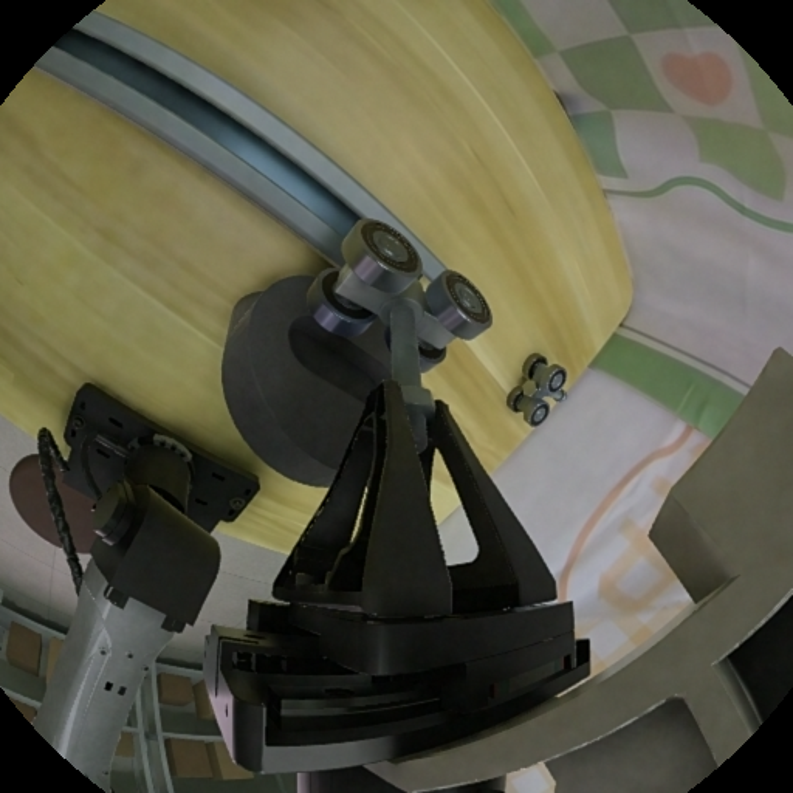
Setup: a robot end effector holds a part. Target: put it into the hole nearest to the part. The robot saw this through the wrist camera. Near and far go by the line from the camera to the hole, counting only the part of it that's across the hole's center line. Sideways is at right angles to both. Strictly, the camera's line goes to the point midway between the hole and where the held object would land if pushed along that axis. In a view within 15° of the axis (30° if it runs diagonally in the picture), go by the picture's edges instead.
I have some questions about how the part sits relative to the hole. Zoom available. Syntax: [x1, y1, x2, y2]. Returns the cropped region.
[170, 190, 500, 520]
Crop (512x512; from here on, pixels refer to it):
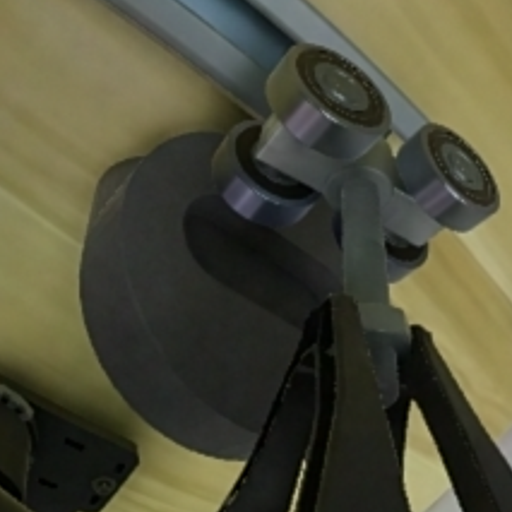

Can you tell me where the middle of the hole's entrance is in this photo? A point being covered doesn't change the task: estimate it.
[276, 271]

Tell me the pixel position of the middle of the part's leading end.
[317, 213]

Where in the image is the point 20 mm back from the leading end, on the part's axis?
[352, 179]

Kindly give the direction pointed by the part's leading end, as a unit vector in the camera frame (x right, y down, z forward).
[-0.59, 0.42, 0.69]

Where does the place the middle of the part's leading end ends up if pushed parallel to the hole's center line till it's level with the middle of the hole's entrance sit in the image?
[266, 249]

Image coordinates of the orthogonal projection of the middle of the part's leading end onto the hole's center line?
[329, 237]

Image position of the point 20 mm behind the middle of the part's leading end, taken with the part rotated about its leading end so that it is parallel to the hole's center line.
[361, 184]

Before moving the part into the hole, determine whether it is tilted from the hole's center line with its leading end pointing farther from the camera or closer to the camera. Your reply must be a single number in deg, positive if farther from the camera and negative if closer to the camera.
7.6

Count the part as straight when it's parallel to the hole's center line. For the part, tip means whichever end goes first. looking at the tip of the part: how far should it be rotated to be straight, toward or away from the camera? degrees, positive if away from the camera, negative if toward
-7.6°
